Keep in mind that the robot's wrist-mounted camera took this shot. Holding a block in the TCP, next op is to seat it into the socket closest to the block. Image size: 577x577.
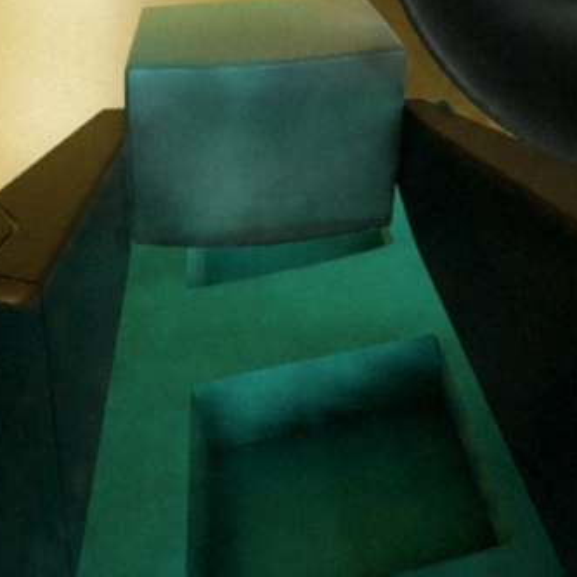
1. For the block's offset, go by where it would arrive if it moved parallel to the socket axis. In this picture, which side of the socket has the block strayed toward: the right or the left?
It has strayed toward the left.
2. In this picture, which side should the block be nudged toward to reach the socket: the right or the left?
It should be nudged toward the right.
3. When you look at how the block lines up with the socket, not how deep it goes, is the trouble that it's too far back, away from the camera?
Yes
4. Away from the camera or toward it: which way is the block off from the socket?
away
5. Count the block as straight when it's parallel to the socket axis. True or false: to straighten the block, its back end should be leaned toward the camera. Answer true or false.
true
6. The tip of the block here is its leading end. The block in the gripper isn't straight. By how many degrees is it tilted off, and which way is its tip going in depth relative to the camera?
2°, tip toward the camera
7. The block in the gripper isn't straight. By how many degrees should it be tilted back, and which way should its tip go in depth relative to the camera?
2°, tip away from the camera
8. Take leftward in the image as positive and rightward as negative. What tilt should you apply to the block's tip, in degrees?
-12°
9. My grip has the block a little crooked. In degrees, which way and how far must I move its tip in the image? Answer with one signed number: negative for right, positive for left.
-12°
